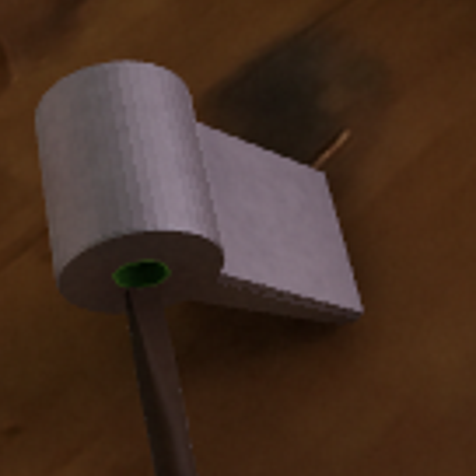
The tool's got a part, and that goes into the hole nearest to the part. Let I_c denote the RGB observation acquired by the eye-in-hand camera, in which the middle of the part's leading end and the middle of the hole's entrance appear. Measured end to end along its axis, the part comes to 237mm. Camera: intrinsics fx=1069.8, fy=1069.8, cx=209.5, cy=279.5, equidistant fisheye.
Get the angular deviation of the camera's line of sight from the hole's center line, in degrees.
62.0
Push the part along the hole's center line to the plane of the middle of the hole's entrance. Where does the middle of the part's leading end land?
(140, 284)
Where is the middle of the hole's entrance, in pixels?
(141, 274)
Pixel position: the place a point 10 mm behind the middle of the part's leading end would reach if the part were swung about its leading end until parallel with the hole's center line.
(153, 353)
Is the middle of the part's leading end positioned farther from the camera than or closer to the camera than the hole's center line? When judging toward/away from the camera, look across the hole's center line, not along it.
farther
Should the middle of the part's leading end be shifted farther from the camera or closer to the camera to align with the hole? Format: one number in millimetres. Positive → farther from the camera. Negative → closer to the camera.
-2.9
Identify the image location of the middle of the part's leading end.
(142, 291)
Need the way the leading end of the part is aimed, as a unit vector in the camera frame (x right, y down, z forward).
[-0.19, -0.87, 0.45]
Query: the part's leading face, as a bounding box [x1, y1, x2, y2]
[123, 285, 160, 296]
